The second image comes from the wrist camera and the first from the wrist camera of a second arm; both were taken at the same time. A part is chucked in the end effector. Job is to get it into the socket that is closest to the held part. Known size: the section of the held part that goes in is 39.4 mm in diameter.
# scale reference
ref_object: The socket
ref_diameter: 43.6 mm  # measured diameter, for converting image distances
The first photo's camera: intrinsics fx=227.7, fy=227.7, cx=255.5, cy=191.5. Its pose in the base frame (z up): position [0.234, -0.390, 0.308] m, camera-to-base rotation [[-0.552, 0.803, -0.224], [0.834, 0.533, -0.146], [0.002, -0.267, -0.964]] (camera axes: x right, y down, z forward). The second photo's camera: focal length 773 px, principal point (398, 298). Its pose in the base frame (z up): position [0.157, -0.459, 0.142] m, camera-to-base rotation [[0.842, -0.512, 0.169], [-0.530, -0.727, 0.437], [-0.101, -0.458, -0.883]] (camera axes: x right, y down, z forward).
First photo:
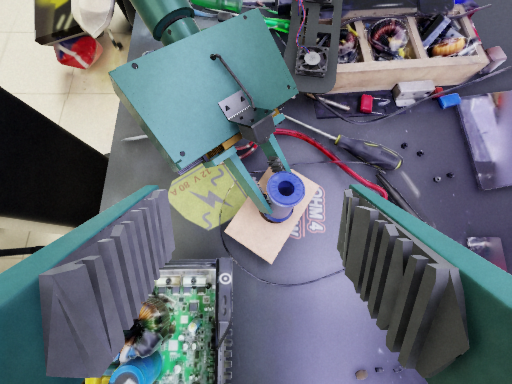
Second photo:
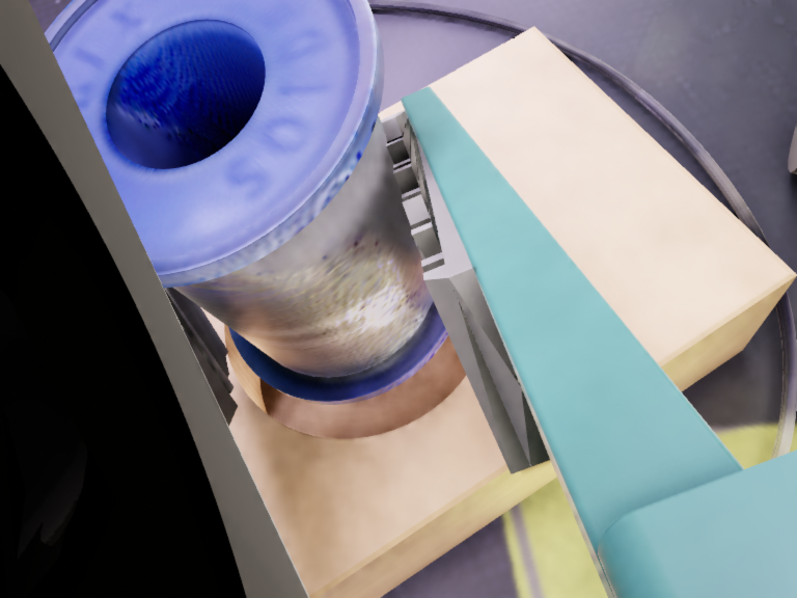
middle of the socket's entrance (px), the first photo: (275, 206)
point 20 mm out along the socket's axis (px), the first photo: (276, 202)
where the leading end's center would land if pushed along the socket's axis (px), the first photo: (276, 207)
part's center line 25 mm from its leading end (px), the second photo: (285, 212)
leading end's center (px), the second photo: (344, 283)

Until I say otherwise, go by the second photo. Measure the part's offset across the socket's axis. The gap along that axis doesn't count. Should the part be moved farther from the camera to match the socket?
No

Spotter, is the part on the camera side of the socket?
No

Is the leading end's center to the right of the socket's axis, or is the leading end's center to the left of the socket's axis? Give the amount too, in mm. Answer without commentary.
0.2 mm left
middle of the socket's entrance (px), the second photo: (354, 309)

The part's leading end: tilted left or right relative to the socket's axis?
right

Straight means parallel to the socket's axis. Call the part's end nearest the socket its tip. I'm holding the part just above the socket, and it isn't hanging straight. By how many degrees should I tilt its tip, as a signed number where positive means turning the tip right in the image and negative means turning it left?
-10°
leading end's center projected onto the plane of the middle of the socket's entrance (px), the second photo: (348, 296)
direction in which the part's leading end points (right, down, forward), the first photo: [-0.09, 0.41, 0.91]
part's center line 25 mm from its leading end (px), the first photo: (281, 198)
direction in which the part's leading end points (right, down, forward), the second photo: [0.25, 0.35, 0.90]
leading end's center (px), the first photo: (277, 206)
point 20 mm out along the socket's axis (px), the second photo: (333, 245)

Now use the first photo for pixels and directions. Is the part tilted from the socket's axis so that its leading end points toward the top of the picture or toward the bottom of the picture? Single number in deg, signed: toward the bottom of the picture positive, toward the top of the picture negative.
9

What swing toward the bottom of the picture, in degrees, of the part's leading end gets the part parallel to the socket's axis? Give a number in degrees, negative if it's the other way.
-9
